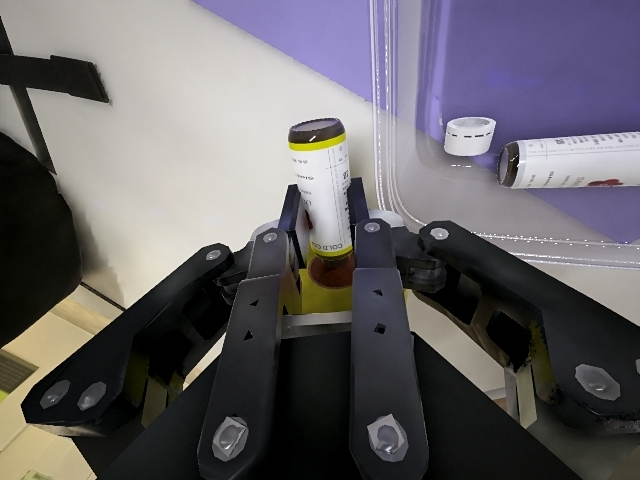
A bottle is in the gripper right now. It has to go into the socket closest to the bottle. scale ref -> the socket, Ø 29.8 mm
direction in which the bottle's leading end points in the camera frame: [0.16, 0.81, 0.57]
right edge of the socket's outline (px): x=364, y=263
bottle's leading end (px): x=335, y=257
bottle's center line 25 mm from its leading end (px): x=329, y=219

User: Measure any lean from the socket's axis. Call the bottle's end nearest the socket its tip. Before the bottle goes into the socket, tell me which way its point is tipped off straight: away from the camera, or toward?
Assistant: Toward

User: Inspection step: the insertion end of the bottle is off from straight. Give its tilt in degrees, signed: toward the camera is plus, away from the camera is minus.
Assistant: 2°
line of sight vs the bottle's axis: 51°
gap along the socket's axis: 3 mm
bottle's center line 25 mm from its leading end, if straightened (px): x=330, y=220

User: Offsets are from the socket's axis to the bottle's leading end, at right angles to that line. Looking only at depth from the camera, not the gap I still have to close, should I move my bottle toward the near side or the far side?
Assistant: Toward the near side.

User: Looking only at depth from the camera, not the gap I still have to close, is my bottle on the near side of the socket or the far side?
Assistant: It's on the far side.
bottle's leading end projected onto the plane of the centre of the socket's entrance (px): x=336, y=261

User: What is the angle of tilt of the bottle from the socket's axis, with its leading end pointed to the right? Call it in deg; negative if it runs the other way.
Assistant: 1
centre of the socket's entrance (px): x=336, y=266
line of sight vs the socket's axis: 47°
